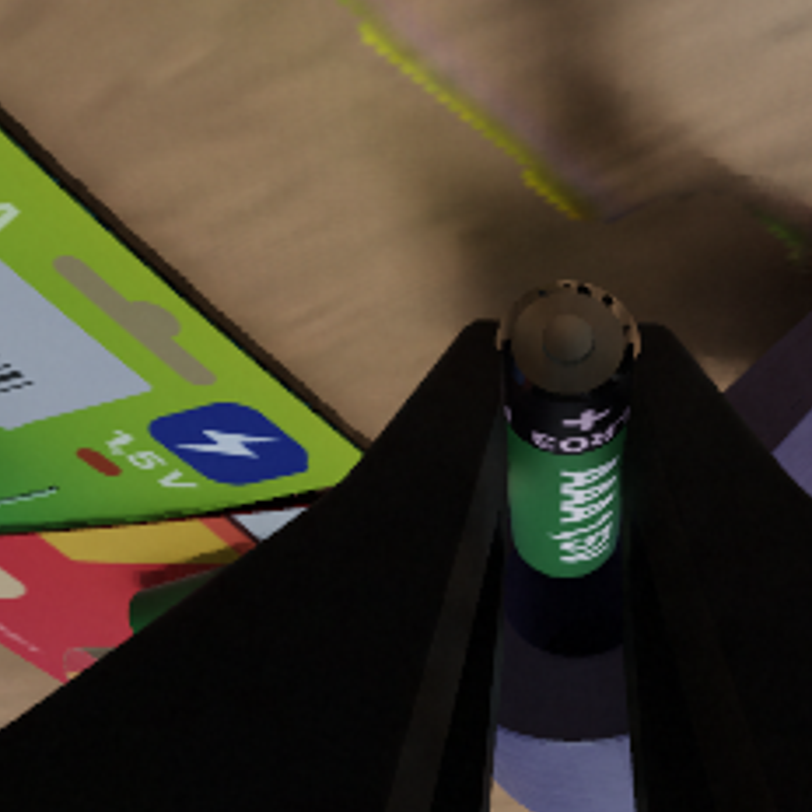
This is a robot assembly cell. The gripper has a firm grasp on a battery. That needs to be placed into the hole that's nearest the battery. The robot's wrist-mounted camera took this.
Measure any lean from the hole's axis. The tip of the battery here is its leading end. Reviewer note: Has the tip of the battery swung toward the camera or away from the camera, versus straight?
The tip has swung 10° away from the camera.
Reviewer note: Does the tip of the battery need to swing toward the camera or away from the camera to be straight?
The tip needs to swing 10° toward the camera.
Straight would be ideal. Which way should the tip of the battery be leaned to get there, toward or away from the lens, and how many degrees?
Toward the lens, 10°
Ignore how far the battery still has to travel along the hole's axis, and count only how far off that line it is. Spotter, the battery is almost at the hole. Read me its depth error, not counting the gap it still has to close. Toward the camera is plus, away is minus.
-3 mm
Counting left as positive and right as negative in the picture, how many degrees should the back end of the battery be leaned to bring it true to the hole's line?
5°
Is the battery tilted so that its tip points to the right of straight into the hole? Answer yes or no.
no
